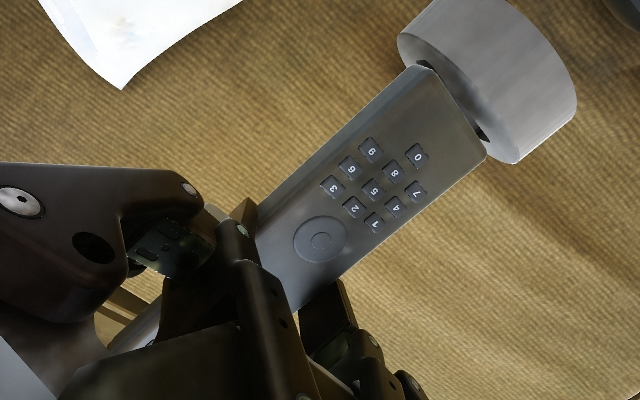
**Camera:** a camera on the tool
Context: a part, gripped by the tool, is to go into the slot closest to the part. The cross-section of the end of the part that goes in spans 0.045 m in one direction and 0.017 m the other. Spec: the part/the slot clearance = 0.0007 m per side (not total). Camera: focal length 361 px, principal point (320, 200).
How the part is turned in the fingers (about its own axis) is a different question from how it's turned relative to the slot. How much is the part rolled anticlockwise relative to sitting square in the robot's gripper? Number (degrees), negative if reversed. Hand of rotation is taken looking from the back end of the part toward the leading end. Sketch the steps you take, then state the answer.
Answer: Across its leading end, its midline runs from (424, 63) to (481, 147)
Square in the fingers, that would run from (419, 62) to (487, 151)
So it's rolled about 12° clockwise
Final answer: -12

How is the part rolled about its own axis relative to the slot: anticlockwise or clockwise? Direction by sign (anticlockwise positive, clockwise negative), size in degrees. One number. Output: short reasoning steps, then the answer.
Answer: Across its leading end, its midline runs from (424, 63) to (481, 147)
Matched to the slot, that would run from (419, 62) to (487, 151)
So it's rolled about 13° clockwise
Final answer: -13

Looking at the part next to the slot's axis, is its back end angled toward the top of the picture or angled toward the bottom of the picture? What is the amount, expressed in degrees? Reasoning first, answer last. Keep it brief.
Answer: Leading end at (455, 108)
50 mm back along its center line: (352, 197)
If it were straight, that would be at (353, 198)
The difference has a component of 1.7 px toward the top of the picture
At about 2.54 px/mm, that's 1.7 / 2.54 = 0.7 mm
Its back end leans asin(0.7 / 50) = 1° that way, so its leading end points toward the bottom of the picture
Final answer: up, 1°

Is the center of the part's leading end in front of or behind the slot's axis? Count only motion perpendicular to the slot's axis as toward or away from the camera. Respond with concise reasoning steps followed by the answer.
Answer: Leading end at (455, 108), slot at (452, 101)
Gap along the axis ≈ 6.8 mm
Pushed straight in, it lands at (470, 95)
Its miss has a component of 17.0 px toward the viewer
Scale that way ≈ 0.65 px/mm
Offset = 17.0 / 0.65 = 26.2 mm
Final answer: in front
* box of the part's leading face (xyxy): [415, 59, 492, 154]
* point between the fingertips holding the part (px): (280, 254)
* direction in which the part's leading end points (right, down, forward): [0.74, -0.65, -0.21]
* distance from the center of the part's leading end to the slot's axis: 26.2 mm
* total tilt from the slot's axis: 1°
